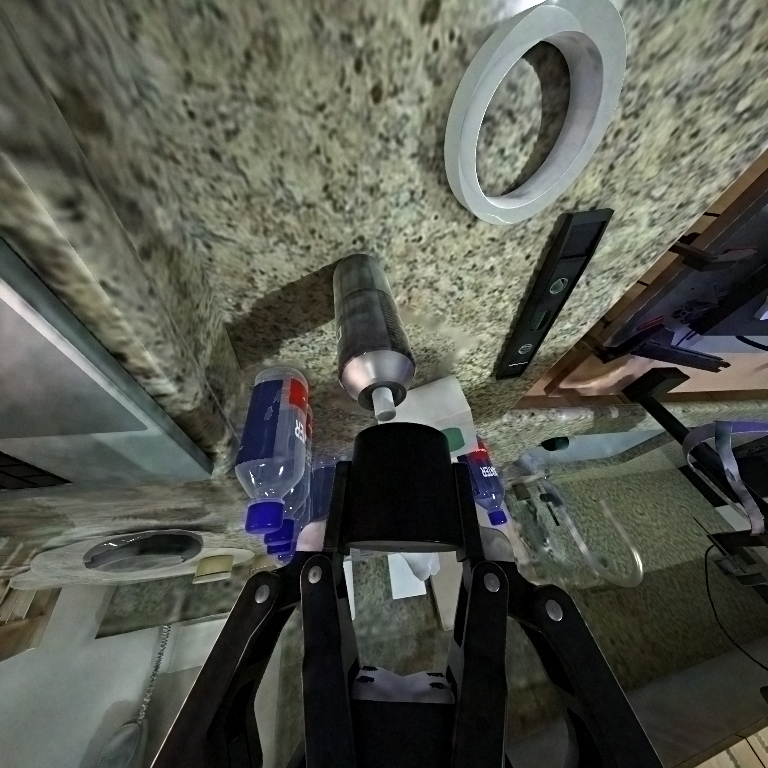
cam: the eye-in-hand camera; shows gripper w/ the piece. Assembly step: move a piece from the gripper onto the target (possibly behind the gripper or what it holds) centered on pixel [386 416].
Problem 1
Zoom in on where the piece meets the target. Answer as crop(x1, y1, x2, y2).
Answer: crop(320, 380, 490, 550)
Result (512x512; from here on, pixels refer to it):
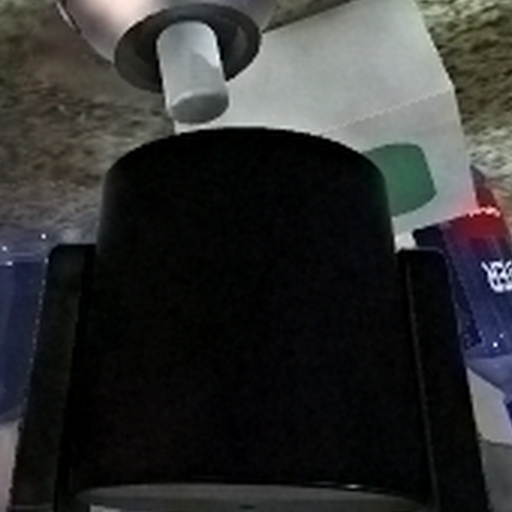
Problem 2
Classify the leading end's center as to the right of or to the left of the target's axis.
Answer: right
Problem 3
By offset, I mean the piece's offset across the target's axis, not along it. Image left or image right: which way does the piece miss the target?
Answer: Image right
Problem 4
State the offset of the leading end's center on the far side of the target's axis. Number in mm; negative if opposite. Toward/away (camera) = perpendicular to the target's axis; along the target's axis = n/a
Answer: 6
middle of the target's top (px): (199, 111)
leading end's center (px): (242, 196)
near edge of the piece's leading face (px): (230, 125)
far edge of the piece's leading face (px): (251, 248)
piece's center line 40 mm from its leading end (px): (247, 448)
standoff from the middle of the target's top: 16 mm
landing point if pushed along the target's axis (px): (226, 123)
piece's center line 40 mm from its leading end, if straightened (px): (297, 444)
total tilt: 11 degrees
